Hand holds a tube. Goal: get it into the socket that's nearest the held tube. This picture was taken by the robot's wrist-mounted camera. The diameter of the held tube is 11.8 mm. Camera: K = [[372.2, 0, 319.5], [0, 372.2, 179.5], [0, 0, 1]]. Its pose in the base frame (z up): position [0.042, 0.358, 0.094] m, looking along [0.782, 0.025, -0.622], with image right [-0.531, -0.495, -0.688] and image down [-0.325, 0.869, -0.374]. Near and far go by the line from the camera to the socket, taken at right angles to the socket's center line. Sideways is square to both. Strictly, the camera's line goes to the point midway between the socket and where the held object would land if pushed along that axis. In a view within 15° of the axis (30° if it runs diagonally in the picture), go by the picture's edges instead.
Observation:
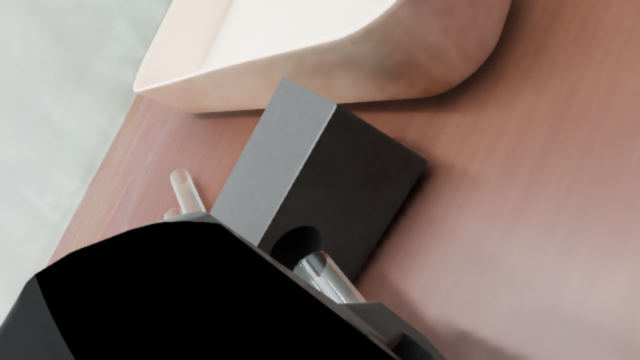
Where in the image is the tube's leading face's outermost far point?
(317, 276)
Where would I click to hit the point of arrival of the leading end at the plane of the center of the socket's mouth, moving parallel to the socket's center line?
(306, 263)
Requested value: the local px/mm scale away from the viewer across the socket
2.6
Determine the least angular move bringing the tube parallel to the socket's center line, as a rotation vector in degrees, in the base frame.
[1, 8, 3]
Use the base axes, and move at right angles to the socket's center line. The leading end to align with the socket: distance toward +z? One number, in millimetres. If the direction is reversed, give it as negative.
5.0
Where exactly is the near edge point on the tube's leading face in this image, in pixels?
(302, 257)
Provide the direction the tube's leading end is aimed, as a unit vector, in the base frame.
[0.98, -0.16, 0.14]
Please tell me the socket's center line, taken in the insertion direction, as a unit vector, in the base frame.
[0.99, -0.11, 0.00]
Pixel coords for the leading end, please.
(310, 267)
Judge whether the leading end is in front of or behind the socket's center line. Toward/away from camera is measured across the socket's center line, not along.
behind
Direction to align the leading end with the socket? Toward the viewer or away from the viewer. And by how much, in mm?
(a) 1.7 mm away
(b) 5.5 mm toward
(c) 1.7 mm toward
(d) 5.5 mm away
b
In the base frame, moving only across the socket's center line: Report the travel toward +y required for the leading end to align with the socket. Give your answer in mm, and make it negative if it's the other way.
-2.1
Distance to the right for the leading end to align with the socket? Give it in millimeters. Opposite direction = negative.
-0.2
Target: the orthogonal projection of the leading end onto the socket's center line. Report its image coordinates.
(301, 256)
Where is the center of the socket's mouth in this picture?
(298, 252)
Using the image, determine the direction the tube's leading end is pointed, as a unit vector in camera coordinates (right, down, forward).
[-0.53, -0.51, 0.67]
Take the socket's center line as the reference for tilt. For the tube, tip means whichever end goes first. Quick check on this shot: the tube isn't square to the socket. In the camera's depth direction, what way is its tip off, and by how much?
Toward the camera, 8.5°
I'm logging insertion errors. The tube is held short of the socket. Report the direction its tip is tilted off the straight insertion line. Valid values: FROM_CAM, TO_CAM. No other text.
TO_CAM
